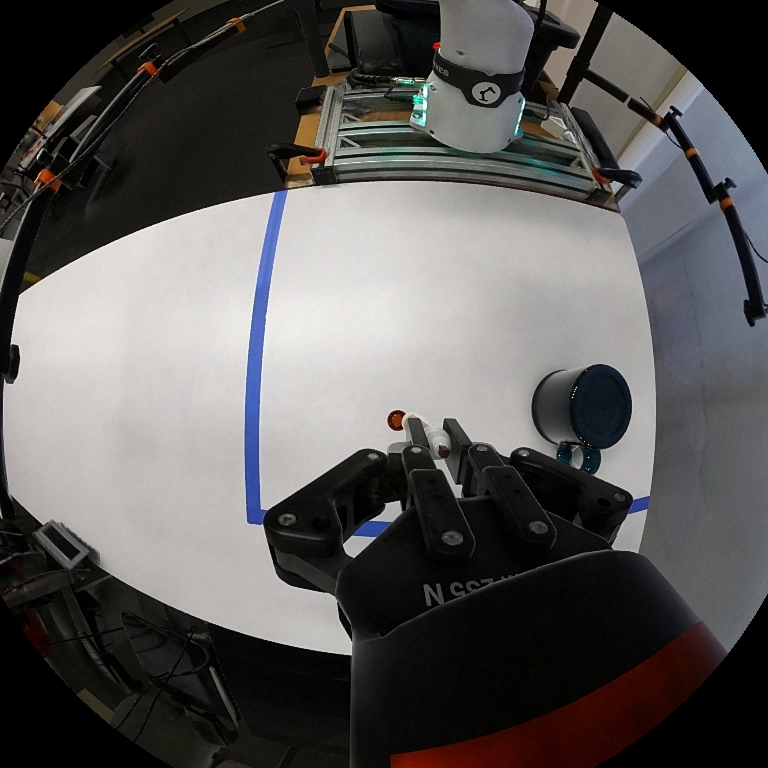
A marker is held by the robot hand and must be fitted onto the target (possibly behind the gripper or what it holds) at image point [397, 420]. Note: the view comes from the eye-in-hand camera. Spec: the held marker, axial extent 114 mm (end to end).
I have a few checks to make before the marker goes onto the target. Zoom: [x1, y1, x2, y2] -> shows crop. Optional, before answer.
[360, 370, 460, 470]
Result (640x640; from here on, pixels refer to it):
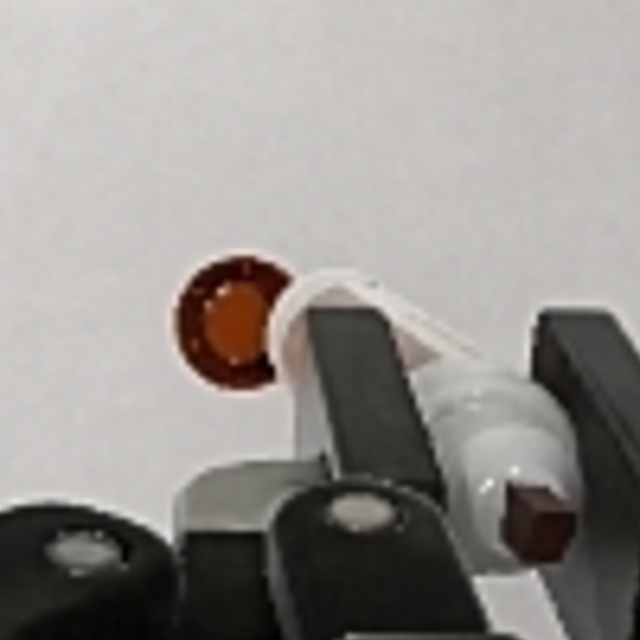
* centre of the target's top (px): (241, 325)
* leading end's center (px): (334, 336)
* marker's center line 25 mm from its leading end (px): (364, 363)
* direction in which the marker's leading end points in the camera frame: [-0.04, 0.00, 1.00]
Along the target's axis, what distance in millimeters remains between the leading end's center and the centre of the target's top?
Hard to tell from nearly end-on: roughly 1 to 27 mm. A side view would help.
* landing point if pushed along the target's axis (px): (333, 333)
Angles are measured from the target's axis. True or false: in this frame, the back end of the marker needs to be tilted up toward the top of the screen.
True
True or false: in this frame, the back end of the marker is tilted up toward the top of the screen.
False
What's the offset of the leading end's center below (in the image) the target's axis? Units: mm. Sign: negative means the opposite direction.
+1.2
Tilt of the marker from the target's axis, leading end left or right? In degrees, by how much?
6° left
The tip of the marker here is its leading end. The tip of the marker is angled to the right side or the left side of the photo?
It is angled to the left side.
